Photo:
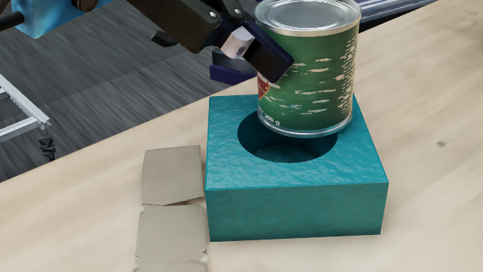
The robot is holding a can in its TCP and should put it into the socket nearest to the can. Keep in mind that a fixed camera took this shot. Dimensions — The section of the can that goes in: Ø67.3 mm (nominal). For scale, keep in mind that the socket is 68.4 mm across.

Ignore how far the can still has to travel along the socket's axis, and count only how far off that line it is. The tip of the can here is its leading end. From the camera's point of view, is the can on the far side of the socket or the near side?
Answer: The far side
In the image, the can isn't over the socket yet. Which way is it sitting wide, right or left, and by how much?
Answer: Right, 11.5 mm
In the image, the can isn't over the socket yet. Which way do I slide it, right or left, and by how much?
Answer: Left, 11.5 mm
